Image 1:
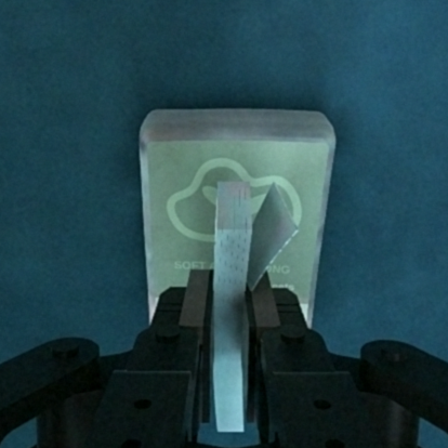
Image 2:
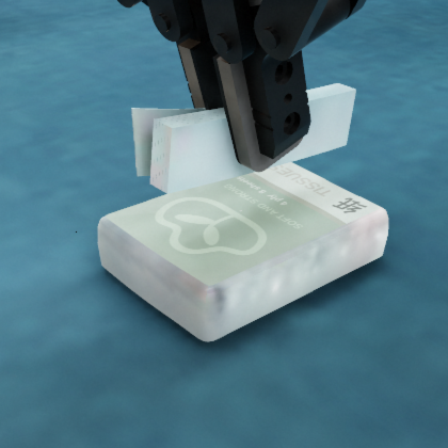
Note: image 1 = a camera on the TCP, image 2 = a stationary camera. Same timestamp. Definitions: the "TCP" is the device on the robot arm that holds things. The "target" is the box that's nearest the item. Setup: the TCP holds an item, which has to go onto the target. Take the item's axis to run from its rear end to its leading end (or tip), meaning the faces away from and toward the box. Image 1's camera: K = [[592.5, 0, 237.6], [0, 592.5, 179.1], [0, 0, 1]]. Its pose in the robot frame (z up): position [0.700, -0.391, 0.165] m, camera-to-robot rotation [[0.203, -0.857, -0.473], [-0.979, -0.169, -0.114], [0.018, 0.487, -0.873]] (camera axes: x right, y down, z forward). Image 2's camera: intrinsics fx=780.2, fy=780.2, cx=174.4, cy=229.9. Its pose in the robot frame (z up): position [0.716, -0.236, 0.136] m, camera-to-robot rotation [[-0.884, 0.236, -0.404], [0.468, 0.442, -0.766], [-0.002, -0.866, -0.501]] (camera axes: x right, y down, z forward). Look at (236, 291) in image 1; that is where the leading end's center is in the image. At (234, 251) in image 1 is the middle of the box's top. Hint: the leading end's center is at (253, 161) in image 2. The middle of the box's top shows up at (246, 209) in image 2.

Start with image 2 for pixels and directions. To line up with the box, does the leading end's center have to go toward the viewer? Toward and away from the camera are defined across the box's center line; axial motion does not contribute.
yes

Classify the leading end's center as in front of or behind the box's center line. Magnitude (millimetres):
behind, 1.8 mm

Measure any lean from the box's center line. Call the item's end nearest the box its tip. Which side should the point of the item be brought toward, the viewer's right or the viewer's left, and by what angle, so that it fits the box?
The viewer's right, 3°

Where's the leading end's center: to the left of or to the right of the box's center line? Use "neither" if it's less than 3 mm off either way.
neither

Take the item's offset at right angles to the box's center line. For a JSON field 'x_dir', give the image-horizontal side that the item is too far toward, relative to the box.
right

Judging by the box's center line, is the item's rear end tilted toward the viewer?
no

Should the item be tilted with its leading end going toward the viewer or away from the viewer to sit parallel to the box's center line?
away

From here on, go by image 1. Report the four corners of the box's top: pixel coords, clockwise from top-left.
(144, 138), (329, 141), (307, 342), (156, 341)

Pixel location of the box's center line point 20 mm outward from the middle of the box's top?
(235, 295)

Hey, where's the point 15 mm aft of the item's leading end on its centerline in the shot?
(237, 332)

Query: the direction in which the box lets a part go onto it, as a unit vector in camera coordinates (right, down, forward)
[-0.02, -0.49, 0.87]

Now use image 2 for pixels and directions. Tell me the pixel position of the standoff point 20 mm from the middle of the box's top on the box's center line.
(249, 150)

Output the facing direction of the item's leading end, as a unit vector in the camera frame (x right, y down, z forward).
[-0.06, 0.89, 0.45]

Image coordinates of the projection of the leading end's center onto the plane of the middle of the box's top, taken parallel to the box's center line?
(250, 207)

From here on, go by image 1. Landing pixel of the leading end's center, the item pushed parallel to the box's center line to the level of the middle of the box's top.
(235, 257)

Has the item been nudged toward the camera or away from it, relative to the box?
Away from it

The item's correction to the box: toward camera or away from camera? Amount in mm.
Toward camera, 2.3 mm.
